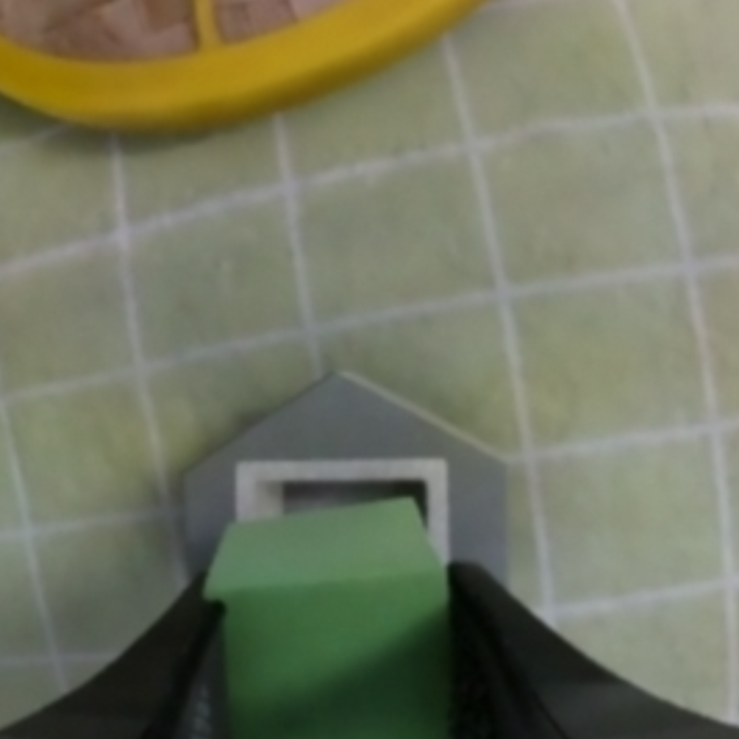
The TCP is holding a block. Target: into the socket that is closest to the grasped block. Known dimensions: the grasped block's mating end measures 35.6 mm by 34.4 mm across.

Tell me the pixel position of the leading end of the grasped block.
x=331, y=594

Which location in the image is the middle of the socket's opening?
x=340, y=565

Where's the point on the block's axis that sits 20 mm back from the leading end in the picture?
x=334, y=640

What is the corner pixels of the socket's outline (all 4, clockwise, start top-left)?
x=251, y=480, x=427, y=478, x=430, y=648, x=260, y=643

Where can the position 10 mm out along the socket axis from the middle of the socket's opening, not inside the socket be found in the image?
x=330, y=576

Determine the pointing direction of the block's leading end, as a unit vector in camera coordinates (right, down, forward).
[-0.02, -0.23, 0.97]

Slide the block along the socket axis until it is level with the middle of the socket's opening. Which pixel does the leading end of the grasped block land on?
x=347, y=574

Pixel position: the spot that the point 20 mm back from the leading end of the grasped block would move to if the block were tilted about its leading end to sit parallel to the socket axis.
x=305, y=625

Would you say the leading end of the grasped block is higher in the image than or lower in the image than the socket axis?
lower

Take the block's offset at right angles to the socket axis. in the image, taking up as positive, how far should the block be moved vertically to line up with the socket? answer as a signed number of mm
+1.8 mm

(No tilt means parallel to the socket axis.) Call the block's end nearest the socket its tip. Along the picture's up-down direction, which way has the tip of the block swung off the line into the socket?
Upward

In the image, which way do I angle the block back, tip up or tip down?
Tip down

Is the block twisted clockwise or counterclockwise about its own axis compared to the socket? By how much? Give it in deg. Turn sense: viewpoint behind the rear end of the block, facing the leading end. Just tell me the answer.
4.8° counterclockwise

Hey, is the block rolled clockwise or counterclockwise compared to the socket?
counterclockwise

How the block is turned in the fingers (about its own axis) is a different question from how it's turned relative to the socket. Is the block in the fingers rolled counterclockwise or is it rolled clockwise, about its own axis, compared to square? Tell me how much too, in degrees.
6.9° counterclockwise

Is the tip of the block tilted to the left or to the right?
The tip is tilted to the left.

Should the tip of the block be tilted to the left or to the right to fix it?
The tip should be tilted to the right.
